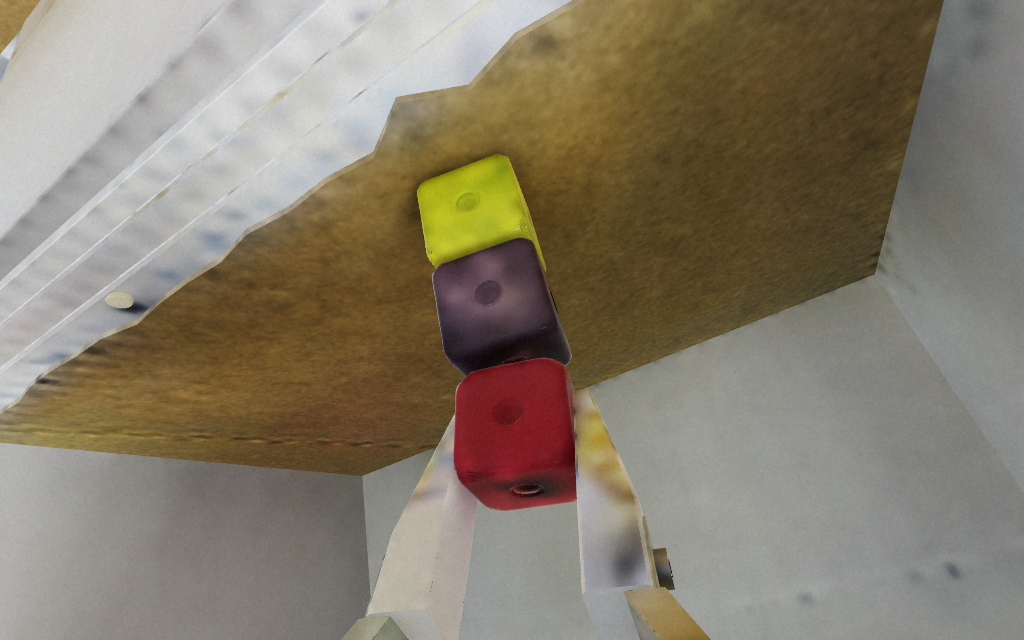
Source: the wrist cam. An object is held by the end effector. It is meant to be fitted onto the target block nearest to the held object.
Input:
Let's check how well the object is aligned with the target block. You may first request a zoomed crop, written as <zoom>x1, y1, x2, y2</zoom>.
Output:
<zoom>400, 310, 630, 540</zoom>
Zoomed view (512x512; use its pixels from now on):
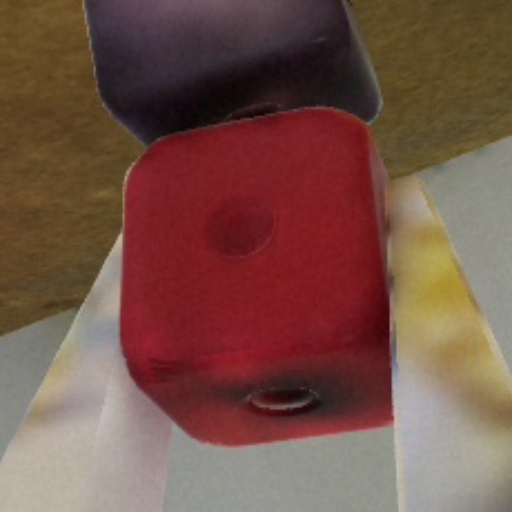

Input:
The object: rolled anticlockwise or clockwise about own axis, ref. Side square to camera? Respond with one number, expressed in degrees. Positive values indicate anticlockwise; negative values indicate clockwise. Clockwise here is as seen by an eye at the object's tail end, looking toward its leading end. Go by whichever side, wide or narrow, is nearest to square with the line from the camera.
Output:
+14.0

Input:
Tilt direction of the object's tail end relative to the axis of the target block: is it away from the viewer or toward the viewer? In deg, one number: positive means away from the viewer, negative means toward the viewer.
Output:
-11.0

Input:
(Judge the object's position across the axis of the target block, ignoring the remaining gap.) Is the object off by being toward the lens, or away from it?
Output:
Away from the lens, 1.9 mm.

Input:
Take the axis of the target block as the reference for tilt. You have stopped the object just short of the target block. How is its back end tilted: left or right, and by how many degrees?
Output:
Left, 9.6°

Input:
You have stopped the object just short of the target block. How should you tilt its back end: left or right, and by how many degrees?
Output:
Right, 9.6°
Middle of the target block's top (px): (257,120)
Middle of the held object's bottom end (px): (269,173)
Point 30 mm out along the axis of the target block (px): (309,323)
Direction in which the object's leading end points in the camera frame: [-0.04, -0.78, 0.63]
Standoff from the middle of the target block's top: 7.5 mm
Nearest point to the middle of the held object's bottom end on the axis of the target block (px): (269,168)
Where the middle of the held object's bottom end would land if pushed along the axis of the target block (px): (257,126)
